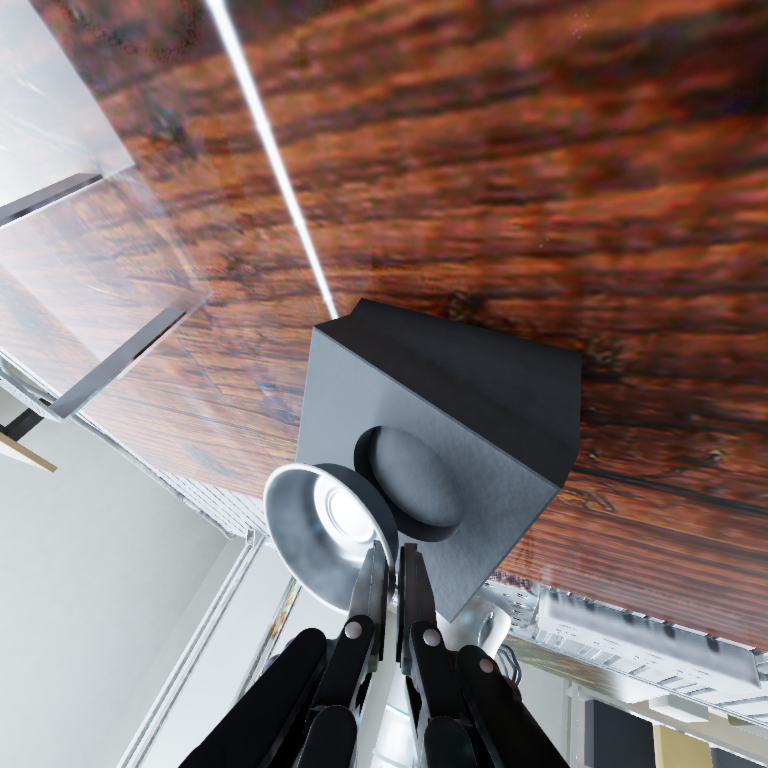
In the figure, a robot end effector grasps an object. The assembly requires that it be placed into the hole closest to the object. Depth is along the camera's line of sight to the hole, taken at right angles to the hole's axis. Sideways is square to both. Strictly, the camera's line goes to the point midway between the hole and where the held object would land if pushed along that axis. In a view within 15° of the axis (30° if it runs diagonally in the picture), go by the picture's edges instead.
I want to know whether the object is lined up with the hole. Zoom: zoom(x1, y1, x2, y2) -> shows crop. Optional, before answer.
zoom(300, 400, 540, 640)
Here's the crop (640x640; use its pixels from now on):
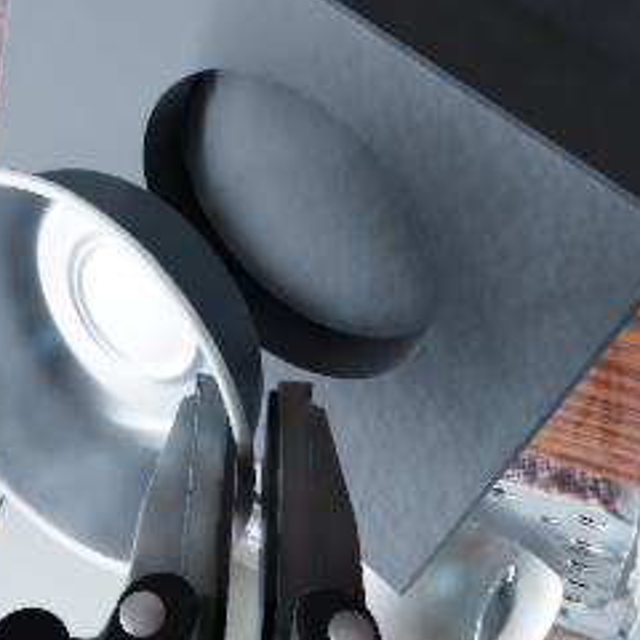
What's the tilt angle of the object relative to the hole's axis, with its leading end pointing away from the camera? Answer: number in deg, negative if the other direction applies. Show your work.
Leading end at (135, 306)
20 mm back along its center line: (62, 374)
If it were straight, that would be at (56, 378)
The difference has a component of 6.4 px towards the camera
At about 2.71 px/mm, that's 6.4 / 2.71 = 2.4 mm
Its tail end leans asin(2.4 / 20) = 7° that way, so its leading end points away from the camera
Final answer: +7
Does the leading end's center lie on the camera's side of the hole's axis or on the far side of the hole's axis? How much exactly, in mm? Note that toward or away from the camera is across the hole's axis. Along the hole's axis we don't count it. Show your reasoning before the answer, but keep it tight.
Leading end at (135, 306), hole at (273, 227)
Gap along the axis ≈ 27.9 mm
Pushed straight in, it lands at (227, 223)
Its miss has a component of 32.5 px away from the camera
Scale that way ≈ 3.11 px/mm
Offset = 32.5 / 3.11 = 10.5 mm
Final answer: far side, 10.5 mm
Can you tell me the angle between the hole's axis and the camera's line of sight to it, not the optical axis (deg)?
51°
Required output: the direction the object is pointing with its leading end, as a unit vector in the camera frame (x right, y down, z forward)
[0.54, -0.28, 0.79]
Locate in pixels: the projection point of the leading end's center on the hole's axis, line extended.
(182, 314)
